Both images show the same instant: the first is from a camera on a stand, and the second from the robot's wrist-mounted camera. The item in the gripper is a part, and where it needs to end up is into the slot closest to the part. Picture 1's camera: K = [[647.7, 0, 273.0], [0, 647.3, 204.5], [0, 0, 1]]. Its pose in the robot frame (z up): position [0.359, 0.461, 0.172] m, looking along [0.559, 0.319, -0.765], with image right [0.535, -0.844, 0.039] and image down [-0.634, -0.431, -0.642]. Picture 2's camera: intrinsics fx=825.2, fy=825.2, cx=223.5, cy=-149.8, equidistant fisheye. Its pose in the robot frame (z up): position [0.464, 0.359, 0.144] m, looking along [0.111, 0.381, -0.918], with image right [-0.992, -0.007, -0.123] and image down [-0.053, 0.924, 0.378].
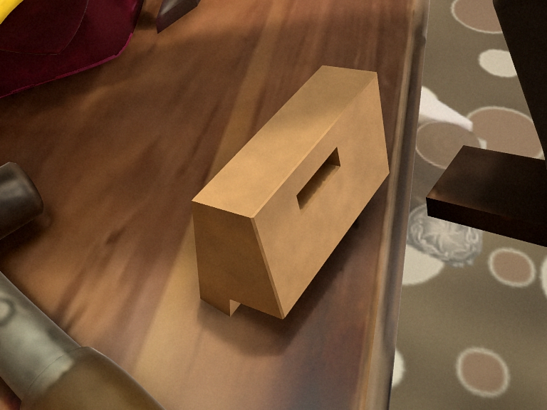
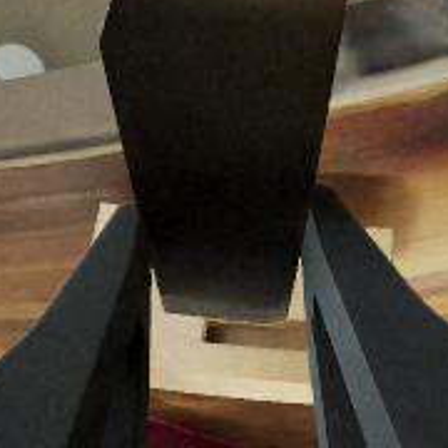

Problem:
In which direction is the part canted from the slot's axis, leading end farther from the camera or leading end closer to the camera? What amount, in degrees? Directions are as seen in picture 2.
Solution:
farther, 0.4°
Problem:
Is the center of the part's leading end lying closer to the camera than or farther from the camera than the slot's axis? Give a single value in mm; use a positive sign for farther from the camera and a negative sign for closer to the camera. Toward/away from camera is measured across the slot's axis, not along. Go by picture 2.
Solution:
-5
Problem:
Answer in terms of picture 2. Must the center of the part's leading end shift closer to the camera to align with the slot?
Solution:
no
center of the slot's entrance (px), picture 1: (319, 180)
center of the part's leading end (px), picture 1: (444, 179)
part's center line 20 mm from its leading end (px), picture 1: (528, 198)
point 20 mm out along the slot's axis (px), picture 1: (386, 196)
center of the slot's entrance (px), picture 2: (254, 331)
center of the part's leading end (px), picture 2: (226, 304)
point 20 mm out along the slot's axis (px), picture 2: (255, 301)
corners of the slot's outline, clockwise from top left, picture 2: (204, 311), (308, 320), (306, 351), (200, 341)
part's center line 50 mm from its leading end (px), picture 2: (225, 174)
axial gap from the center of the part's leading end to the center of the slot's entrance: 34 mm
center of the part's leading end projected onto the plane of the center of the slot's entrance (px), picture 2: (231, 355)
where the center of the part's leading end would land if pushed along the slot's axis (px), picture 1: (323, 154)
